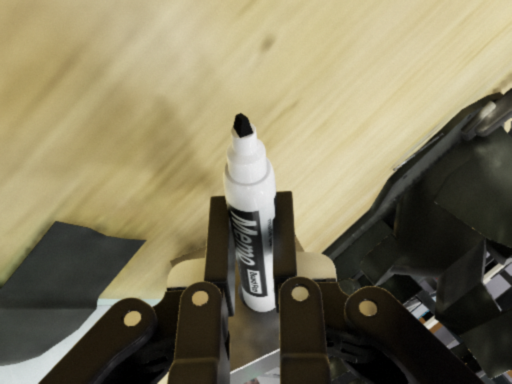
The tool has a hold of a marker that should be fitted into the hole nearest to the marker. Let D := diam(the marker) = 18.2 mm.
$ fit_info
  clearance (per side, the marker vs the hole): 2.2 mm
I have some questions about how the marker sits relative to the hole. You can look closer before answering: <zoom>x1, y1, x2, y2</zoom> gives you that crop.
<zoom>200, 210, 340, 350</zoom>
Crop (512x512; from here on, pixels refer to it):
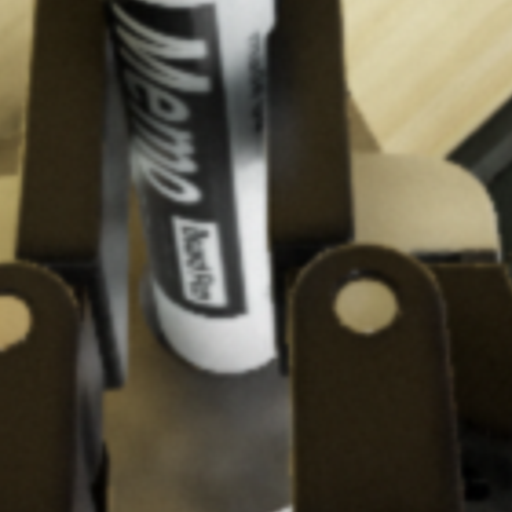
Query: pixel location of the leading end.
x=229, y=306
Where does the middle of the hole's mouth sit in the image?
x=226, y=287
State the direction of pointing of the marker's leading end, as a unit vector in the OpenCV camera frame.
[0.06, 0.59, 0.80]
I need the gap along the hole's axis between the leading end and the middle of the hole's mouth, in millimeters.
2.2 mm
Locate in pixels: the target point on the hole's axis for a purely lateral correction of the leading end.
x=226, y=282
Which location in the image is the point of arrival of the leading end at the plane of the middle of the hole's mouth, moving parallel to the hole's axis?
x=230, y=311
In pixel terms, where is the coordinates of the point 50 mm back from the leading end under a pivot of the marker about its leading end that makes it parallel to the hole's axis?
x=213, y=143
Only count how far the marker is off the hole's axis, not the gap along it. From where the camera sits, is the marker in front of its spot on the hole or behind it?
in front
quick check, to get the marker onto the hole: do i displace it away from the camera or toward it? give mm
away from the camera, 3.2 mm
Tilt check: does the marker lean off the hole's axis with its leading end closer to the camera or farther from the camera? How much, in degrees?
Closer, 4.8°
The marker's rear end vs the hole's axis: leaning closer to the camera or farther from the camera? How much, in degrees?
Farther, 4.8°
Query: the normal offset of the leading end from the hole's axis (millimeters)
3.2 mm
